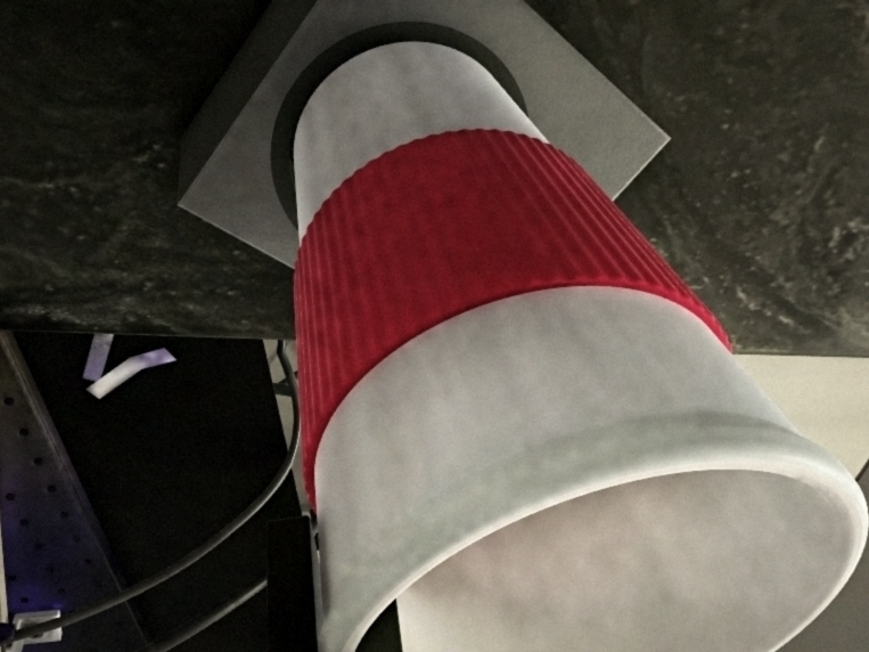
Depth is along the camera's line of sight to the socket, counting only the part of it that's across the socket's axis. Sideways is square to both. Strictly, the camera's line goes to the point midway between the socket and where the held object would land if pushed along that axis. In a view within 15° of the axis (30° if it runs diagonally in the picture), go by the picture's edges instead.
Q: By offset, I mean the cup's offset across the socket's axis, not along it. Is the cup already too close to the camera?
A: Yes

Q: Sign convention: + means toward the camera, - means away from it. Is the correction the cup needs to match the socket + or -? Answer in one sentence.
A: The correction is -.

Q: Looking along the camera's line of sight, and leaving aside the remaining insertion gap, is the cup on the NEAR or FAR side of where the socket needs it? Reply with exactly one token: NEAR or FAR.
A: NEAR

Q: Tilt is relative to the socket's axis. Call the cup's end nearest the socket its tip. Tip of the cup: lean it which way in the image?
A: Left

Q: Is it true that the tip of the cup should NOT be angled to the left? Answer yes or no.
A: no

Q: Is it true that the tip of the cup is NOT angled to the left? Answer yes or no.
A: yes

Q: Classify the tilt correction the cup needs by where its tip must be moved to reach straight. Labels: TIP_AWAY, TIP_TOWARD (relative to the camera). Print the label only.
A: TIP_AWAY

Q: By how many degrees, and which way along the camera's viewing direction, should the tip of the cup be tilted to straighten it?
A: 5° away from the camera
